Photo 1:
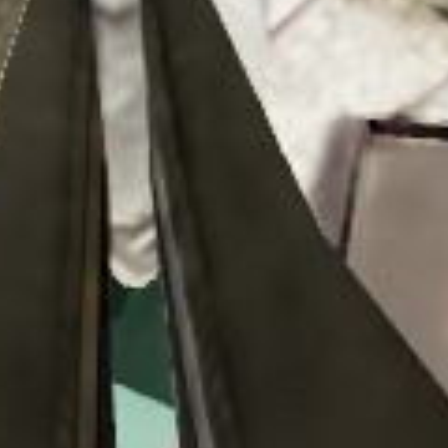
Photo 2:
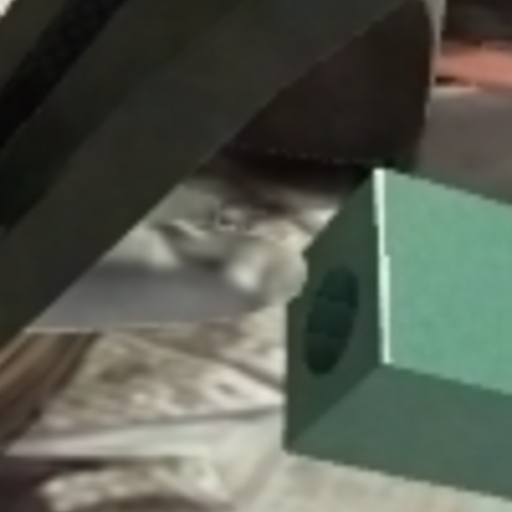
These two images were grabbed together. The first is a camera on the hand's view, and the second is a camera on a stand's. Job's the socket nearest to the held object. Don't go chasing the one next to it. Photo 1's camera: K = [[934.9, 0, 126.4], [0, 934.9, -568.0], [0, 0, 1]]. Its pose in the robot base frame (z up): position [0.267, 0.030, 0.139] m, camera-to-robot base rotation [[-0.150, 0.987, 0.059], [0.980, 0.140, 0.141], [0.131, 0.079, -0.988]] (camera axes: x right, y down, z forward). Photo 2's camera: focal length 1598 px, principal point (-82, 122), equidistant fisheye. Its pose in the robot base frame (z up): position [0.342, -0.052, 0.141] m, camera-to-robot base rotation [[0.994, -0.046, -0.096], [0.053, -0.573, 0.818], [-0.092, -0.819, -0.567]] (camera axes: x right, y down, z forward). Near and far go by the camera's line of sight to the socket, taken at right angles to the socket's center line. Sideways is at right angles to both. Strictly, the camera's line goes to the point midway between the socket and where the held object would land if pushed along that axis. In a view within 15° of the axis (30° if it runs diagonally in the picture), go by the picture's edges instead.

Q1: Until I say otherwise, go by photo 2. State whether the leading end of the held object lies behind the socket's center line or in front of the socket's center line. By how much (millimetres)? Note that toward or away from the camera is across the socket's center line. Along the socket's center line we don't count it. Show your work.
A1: Photo 2: leading end at (298, 272), socket at (330, 320)
Photo 1: leading end at (136, 265), socket at (101, 260)
Let g be the gap along the axis, d the offset away from photo 2's camera, and s the offset downward in photo 2
s ≈ -3.4 mm
In photo 2 it looks 3.9 mm out along the axis: 0.91 g + 0.41 d + 0.01 s = 3.9
In photo 1 it looks 1.0 mm out along the axis: 0.4 g + 0.8 d + 0.45 s = 1.0
Solving: g = 3.7 mm, d = 1.3 mm
=> behind, 1.3 mm
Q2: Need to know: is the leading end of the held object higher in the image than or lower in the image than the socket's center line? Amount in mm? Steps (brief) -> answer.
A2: Leading end at (298, 272), socket at (330, 320)
Gap along the axis ≈ 3.7 mm
Pushed straight in, it lands at (334, 282)
Its miss has a component of 37.9 px toward the top of the picture
Scale that way ≈ 11.04 px/mm
Offset = 37.9 / 11.04 = 3.4 mm
=> higher, 3.4 mm
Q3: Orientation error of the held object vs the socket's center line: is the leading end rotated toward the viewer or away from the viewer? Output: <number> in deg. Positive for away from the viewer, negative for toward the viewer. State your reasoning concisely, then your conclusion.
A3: If it were straight, the held object would be seen about 67° from end-on
It's seen about 62° from end-on
Its back end leans 67 - 62 = 5° toward the viewer, so its leading end points away from the viewer
=> 5
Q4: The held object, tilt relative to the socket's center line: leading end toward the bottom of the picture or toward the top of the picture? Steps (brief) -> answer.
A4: Leading end at (298, 272)
10 mm back along its center line: (198, 273)
If it were straight, that would be at (197, 246)
The difference has a component of 25.5 px toward the bottom of the picture
At about 11.34 px/mm, that's 25.5 / 11.34 = 2.2 mm
Its back end leans asin(2.2 / 10) = 13° that way, so its leading end points toward the top of the picture
=> up
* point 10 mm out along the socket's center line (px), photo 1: (116, 213)
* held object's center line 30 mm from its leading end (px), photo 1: (119, 70)
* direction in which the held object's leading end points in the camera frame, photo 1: [0.06, 0.94, 0.34]
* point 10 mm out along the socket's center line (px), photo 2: (230, 295)
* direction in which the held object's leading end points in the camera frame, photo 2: [0.97, 0.03, 0.25]
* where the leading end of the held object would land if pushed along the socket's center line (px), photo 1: (130, 282)
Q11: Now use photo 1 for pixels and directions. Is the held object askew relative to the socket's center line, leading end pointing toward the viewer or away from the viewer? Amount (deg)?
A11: toward, 1 deg
